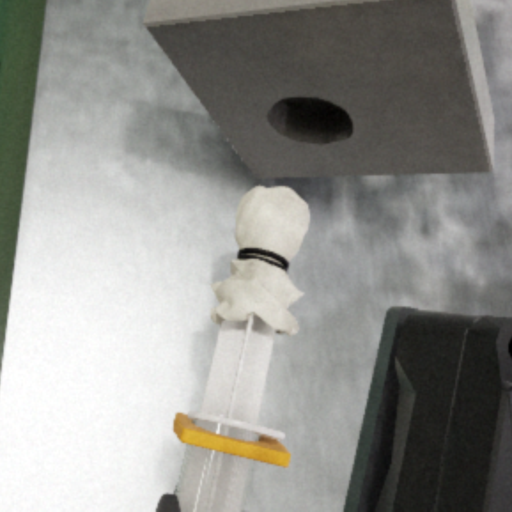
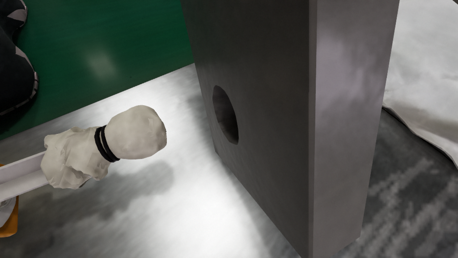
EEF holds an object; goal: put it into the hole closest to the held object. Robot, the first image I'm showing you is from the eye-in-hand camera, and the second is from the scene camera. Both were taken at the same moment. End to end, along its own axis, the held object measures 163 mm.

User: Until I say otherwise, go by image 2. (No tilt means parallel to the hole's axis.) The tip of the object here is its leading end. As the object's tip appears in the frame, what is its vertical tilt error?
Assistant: Tip tilted up

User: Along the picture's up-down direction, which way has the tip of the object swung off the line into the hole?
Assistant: Upward

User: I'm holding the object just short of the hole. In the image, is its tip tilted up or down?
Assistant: Up

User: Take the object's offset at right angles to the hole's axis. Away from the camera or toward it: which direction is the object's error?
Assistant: Away from the camera.

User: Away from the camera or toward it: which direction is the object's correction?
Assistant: Toward the camera.

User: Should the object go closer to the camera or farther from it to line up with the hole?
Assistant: Closer

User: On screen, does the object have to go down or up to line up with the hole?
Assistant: Down

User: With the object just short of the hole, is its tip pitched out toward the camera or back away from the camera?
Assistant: Out toward the camera

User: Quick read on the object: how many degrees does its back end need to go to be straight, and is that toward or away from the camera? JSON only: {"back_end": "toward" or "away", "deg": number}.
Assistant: {"back_end": "toward", "deg": 7}
